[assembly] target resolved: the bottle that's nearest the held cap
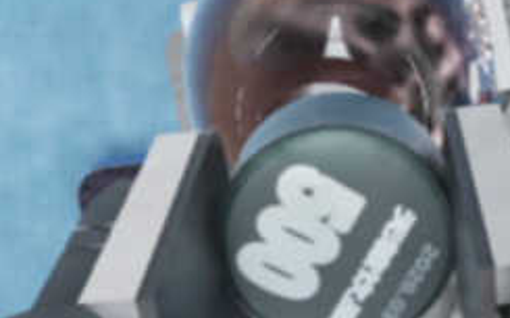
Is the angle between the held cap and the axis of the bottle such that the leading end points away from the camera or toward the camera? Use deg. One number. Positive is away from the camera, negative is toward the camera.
0
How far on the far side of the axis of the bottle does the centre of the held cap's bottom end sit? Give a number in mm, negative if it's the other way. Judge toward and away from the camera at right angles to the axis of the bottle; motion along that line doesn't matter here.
-3
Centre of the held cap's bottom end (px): (341, 196)
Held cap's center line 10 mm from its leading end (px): (339, 226)
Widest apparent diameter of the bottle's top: 157 px
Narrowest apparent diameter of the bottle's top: 147 px
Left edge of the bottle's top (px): (247, 148)
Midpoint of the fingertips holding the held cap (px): (337, 214)
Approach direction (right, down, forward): [-0.02, -0.36, 0.93]
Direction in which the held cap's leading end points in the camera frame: [-0.02, -0.35, 0.94]
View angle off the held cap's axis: 21°
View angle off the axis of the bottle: 20°
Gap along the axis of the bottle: 23 mm
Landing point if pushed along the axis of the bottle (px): (347, 140)
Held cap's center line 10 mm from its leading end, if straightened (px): (338, 227)
